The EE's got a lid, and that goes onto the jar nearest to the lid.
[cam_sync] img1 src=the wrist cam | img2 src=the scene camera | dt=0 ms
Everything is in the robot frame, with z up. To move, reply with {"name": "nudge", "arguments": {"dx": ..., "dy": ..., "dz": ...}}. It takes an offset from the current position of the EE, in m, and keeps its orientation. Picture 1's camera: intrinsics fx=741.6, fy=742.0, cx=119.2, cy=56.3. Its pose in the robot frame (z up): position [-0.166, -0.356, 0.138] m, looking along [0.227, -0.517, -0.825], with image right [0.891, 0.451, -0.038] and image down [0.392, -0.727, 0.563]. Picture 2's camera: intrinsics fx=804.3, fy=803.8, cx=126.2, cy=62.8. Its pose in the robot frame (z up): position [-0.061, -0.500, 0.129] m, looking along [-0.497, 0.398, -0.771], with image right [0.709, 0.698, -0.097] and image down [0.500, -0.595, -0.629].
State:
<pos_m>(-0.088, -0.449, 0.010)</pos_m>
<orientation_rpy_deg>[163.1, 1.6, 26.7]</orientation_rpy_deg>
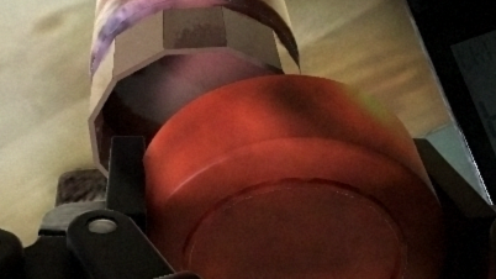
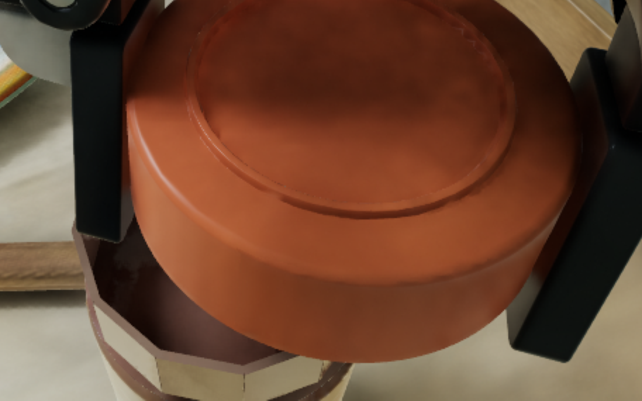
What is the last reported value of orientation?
[163.1, 1.6, 26.7]
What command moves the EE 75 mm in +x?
{"name": "nudge", "arguments": {"dx": 0.075, "dy": 0.000, "dz": 0.000}}
